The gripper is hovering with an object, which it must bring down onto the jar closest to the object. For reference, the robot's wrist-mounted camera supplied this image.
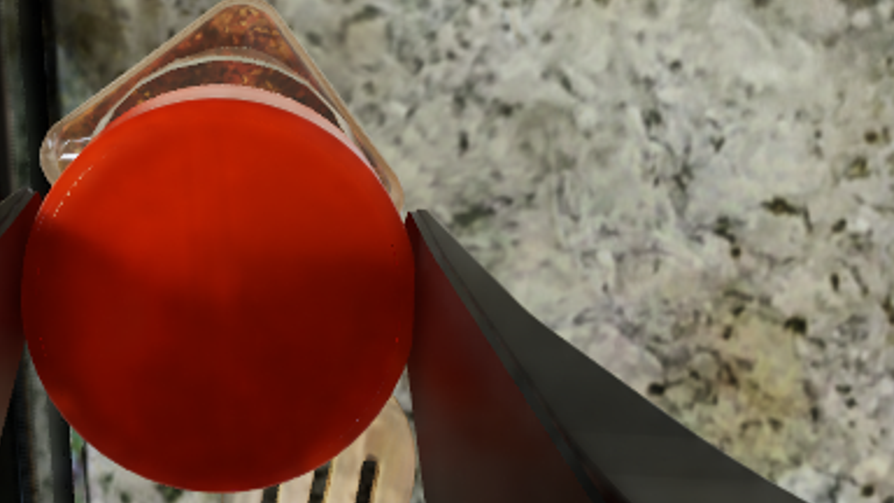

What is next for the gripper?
Move the object 6.7 mm toward the top of the picture. Then guide it straight on.

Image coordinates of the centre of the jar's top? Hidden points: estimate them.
(223,215)

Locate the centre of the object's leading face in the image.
(220,261)

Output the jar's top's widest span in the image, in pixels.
312

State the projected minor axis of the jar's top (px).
303

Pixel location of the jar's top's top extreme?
(223,59)

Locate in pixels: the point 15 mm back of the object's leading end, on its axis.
(219,287)

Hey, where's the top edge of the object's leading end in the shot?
(220,84)

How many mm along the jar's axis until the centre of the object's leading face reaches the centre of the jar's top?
Hard to tell when looking along the axis: roughly 0 to 15 mm. A side view would help.

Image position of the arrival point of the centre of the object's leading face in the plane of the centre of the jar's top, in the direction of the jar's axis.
(221,255)
